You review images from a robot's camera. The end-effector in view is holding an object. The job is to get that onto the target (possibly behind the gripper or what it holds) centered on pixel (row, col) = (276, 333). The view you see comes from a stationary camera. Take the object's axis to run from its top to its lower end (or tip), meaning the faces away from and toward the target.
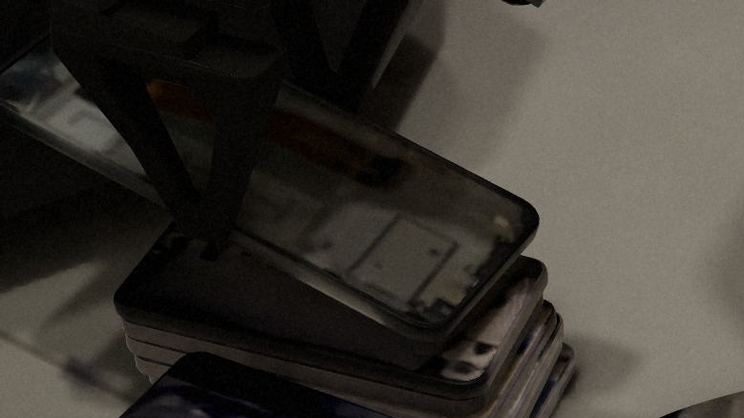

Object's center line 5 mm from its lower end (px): (262, 152)
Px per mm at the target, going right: 3.2
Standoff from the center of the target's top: 36 mm
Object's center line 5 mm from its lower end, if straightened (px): (257, 151)
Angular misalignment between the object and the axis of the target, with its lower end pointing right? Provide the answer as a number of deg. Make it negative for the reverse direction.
-16.4
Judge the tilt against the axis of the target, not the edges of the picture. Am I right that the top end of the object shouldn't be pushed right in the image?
Yes
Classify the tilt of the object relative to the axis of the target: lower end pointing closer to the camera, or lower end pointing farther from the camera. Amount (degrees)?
9.8 degrees farther
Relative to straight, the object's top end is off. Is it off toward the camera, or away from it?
toward
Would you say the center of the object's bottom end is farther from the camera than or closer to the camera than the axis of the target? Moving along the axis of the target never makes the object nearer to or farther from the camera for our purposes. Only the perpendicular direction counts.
Farther
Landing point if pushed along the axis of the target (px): (272, 266)
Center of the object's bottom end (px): (259, 165)
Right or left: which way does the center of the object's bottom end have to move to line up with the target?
Right
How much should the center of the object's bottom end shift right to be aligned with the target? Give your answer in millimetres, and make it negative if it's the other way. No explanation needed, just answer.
18
